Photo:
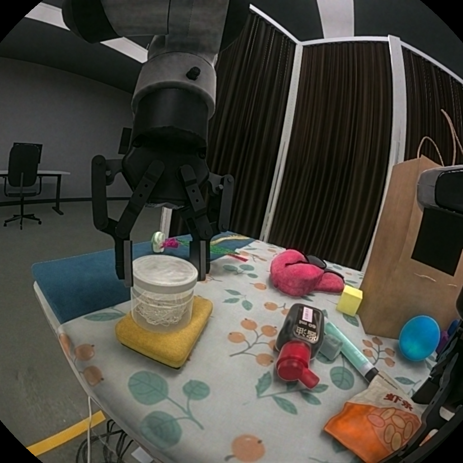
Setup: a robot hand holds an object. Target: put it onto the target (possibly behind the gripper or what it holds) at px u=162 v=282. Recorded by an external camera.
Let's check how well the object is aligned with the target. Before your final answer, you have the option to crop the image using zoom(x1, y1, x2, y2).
zoom(100, 200, 230, 330)
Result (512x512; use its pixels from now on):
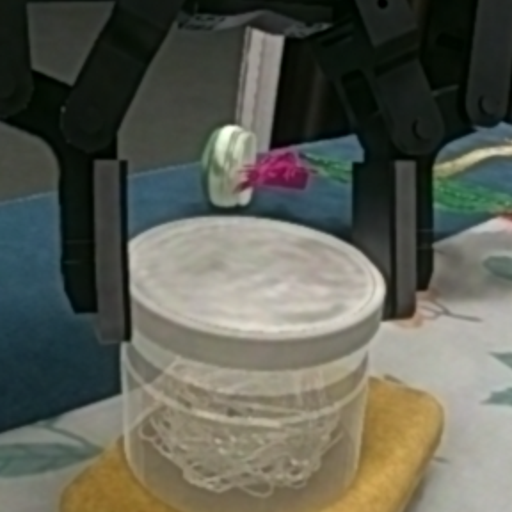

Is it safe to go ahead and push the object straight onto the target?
Yes. It's lined up and straight, so slide it straight on.
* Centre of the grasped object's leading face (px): [249, 298]
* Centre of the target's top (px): [247, 325]
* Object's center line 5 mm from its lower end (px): [251, 279]
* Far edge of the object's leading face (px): [254, 244]
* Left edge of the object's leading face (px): [119, 284]
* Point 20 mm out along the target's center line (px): [253, 246]
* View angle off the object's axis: 62 degrees
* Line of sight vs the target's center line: 61 degrees
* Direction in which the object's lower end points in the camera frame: [-0.19, 0.96, 0.22]
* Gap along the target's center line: 0.68 cm
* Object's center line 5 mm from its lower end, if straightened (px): [251, 279]
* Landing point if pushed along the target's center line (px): [247, 324]
